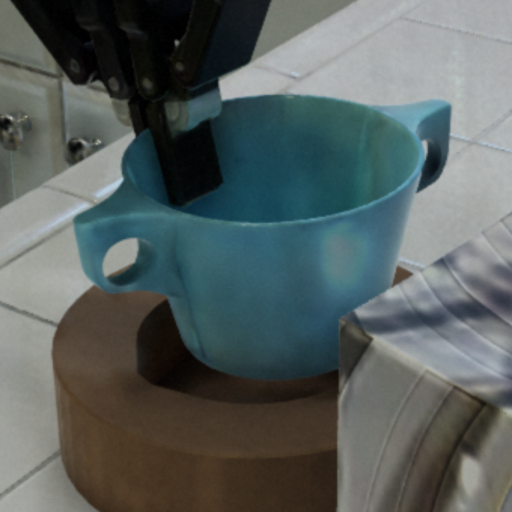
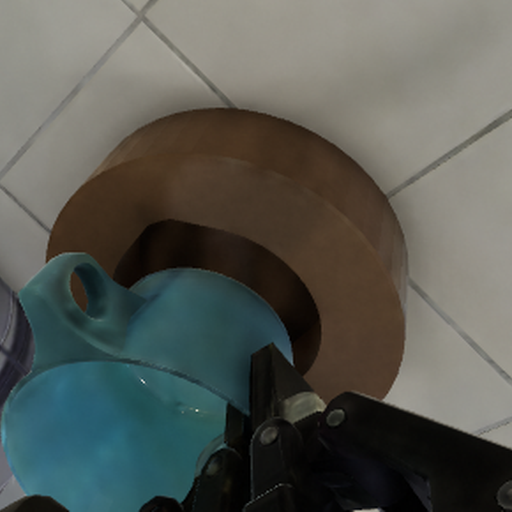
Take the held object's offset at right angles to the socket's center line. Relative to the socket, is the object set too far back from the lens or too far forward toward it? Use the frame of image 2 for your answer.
Too far back from the lens, 8.0 mm.
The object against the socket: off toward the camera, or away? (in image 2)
away
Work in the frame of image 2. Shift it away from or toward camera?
Toward
